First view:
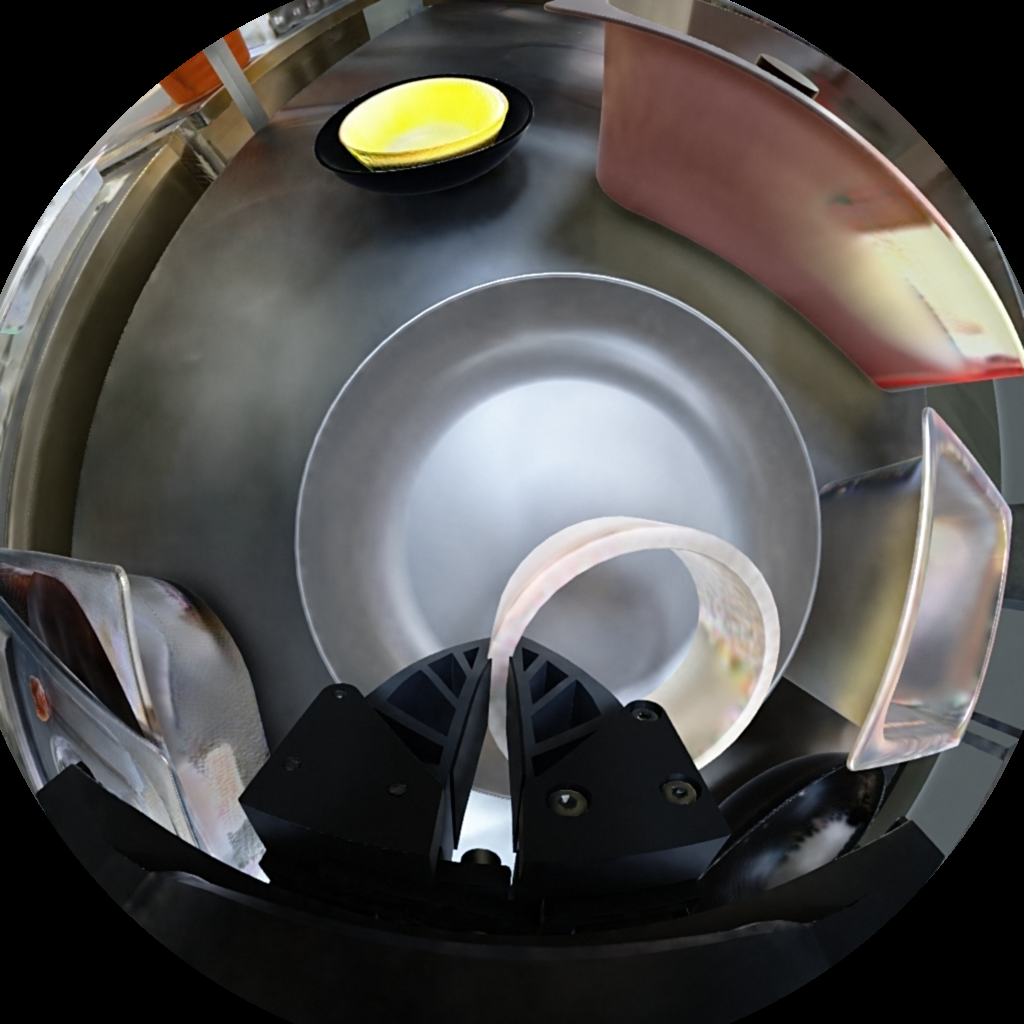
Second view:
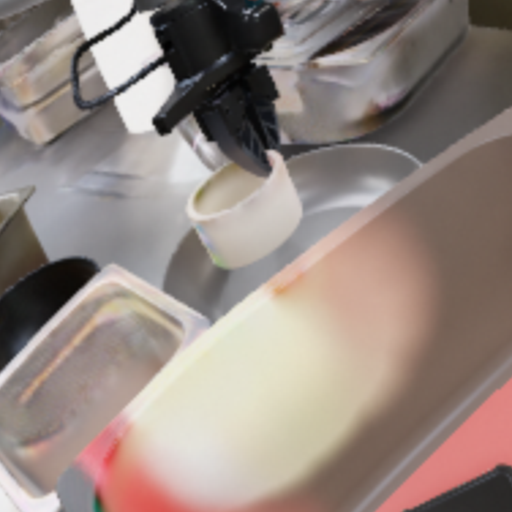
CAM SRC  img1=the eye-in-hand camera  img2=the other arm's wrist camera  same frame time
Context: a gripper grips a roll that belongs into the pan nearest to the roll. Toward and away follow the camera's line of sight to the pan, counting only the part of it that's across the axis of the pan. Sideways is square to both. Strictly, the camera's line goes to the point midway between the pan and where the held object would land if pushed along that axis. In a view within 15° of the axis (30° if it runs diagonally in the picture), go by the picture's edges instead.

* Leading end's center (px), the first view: (609, 629)
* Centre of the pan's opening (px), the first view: (591, 549)
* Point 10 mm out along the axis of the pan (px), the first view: (596, 551)
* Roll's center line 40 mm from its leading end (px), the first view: (641, 672)
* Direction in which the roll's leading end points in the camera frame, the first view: [0.00, -0.03, 1.00]
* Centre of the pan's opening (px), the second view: (290, 231)
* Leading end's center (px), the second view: (256, 231)
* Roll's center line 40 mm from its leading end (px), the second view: (236, 191)
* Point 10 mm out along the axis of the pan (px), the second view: (286, 221)
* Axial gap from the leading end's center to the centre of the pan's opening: 5.1 mm
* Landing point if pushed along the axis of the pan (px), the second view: (258, 236)
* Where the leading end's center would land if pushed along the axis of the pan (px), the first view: (606, 625)

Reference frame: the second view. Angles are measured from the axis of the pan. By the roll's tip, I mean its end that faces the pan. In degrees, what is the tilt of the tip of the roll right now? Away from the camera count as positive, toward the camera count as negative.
-3°

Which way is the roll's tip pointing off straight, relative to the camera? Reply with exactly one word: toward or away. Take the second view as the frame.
toward

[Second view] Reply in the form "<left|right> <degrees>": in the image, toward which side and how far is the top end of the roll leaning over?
left 2

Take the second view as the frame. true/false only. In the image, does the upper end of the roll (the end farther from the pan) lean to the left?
true
